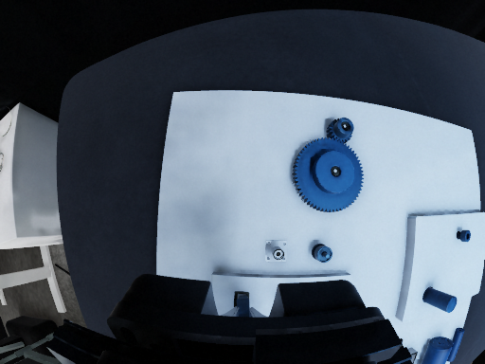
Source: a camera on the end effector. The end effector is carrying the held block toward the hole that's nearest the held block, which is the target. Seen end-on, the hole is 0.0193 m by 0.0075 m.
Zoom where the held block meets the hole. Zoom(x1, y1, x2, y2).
zoom(190, 260, 290, 360)
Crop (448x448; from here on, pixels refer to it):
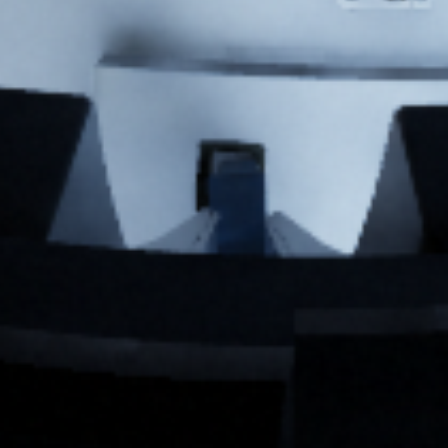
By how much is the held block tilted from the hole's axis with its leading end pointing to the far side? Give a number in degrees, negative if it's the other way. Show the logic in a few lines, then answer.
Leading end at x=242, y=203
20 mm back along its center line: x=240, y=252
If it were straight, that would be at x=238, y=252
The difference has a component of 0.5 px to the far side
At about 5.27 px/mm, that's 0.5 / 5.27 = 0.1 mm
Its tail end leans asin(0.1 / 20) = 0° that way
Answer: 0
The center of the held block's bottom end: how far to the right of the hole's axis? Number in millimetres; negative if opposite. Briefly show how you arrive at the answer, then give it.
Leading end at x=242, y=203, hole at x=229, y=199
Gap along the axis ≈ 1.0 mm
Pushed straight in, it lands at x=242, y=201
Its miss has a component of 13.3 px right
Scale that way ≈ 5.65 px/mm
Offset = 13.3 / 5.65 = 2.4 mm
Answer: 2.4
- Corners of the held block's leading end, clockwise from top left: x=220, y=159, x=256, y=157, x=263, y=245, x=228, y=247
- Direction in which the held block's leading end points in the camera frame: [0.02, 0.14, 0.99]
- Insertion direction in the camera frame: [0.04, 0.14, 0.99]
